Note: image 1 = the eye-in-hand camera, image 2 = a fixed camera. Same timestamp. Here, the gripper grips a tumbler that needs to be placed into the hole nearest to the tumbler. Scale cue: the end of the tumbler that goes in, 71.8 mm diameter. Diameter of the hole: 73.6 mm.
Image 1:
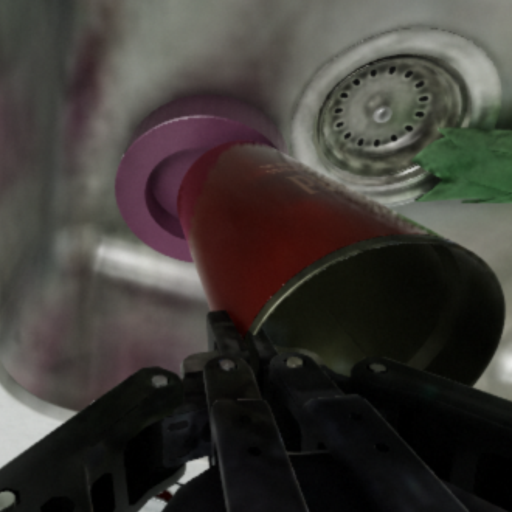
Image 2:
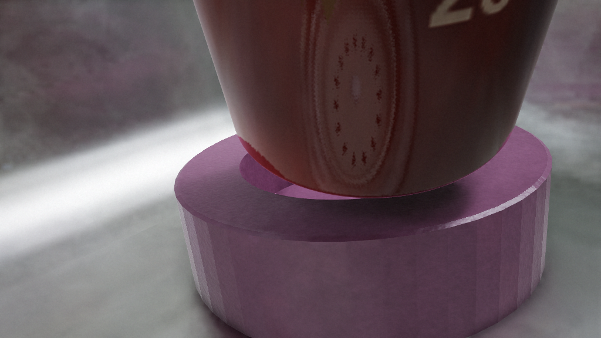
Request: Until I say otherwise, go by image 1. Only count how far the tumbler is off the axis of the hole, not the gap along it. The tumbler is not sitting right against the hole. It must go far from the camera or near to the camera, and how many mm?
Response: Far from the camera, by 16.9 mm.

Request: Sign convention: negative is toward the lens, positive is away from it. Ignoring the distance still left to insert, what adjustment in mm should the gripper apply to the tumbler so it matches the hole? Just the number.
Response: 16.9

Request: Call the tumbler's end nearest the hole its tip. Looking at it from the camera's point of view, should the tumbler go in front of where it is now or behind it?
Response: behind

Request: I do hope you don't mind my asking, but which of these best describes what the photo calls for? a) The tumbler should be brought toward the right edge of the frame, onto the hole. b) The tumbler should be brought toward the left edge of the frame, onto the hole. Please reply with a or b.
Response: b

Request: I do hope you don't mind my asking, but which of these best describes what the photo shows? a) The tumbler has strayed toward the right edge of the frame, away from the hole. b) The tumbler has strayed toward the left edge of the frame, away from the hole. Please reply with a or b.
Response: a

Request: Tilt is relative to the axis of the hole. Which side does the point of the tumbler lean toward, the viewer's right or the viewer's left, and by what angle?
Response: The viewer's left, 18°

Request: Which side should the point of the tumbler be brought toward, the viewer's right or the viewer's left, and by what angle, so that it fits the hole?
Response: The viewer's right, 18°

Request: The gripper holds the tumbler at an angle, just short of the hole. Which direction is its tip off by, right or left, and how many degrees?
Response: Left, 18 degrees

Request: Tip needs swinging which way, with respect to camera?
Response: Toward the camera.
